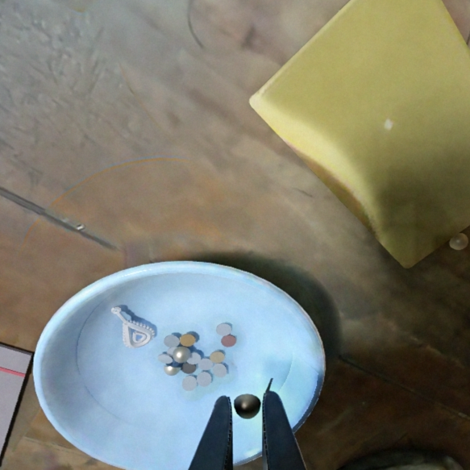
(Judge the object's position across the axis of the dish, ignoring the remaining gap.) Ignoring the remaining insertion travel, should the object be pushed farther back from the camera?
Yes.
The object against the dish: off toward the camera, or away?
toward the camera
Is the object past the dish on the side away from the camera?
No
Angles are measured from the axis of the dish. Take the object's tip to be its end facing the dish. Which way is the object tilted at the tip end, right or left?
Right
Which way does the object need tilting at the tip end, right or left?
Left
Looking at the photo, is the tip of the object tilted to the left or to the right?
To the right.
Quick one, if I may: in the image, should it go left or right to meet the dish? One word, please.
left
